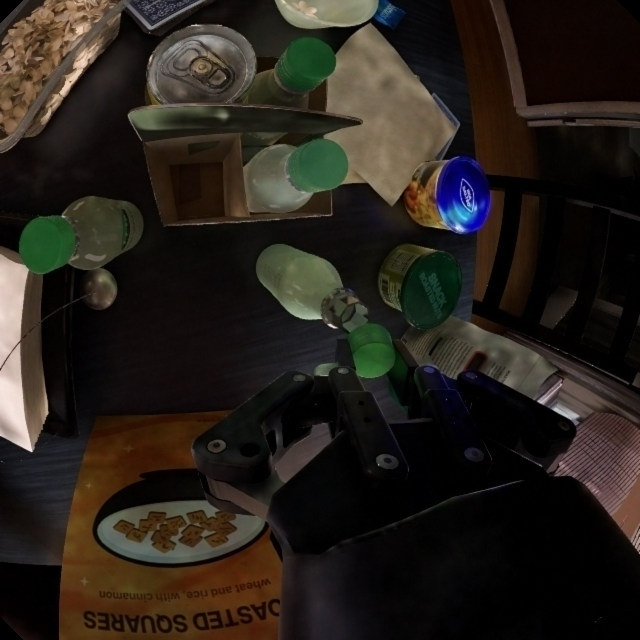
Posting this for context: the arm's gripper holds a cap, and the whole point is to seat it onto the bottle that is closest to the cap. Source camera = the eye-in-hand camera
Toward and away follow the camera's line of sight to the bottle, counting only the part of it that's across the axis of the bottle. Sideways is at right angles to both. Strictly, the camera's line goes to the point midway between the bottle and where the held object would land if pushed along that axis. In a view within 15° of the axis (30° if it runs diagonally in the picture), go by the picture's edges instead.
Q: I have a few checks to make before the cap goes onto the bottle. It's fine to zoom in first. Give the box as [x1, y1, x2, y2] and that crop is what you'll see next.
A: [320, 290, 420, 390]
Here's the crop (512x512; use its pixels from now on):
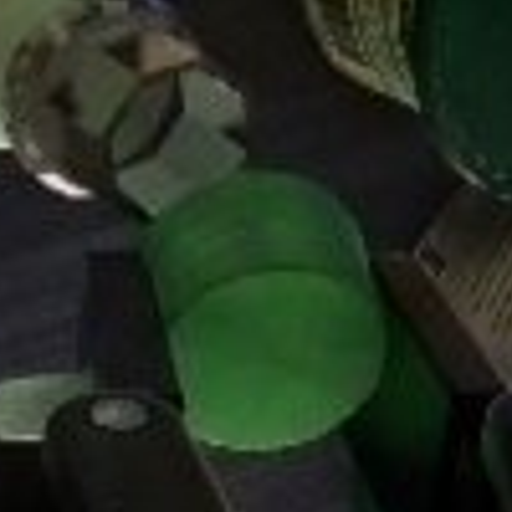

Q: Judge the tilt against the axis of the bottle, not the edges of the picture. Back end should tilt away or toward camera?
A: away

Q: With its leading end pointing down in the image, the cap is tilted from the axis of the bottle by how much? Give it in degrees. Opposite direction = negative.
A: -21

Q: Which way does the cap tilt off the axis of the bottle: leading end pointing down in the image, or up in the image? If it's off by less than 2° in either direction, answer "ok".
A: up

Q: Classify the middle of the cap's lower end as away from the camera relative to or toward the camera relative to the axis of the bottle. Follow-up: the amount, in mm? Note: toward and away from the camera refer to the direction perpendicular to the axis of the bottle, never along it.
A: away, 12.5 mm

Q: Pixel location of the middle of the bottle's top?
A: (181, 146)

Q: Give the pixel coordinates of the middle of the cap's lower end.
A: (244, 260)

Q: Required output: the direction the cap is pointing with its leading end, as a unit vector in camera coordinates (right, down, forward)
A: [-0.03, -0.53, 0.85]

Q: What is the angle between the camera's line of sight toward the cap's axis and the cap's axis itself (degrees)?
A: 37°

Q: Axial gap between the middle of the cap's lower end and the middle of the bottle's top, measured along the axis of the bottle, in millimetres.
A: 5.3 mm
